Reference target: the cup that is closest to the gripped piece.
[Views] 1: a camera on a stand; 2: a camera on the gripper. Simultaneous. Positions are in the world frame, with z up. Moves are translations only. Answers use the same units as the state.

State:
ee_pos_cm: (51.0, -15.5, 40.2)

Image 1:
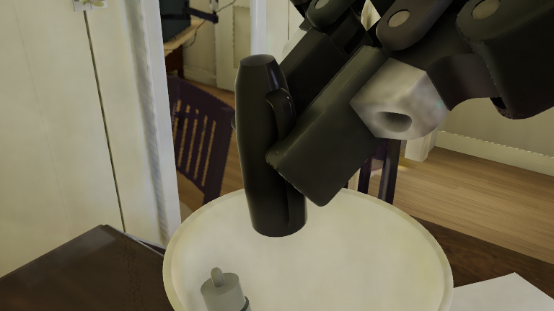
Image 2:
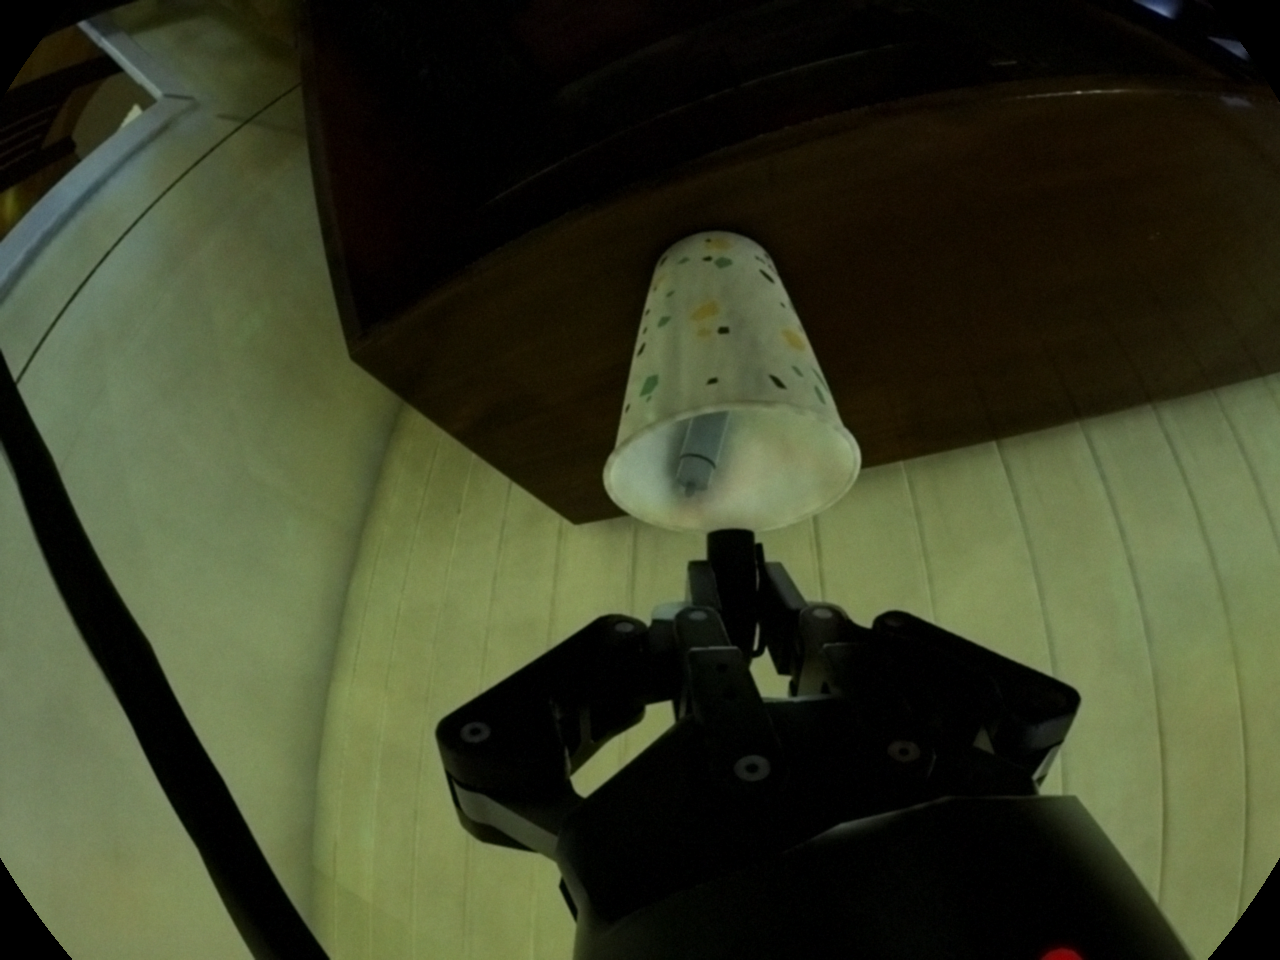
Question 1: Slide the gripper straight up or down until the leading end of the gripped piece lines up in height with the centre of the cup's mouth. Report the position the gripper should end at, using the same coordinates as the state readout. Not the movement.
(51.0, -15.5, 38.7)
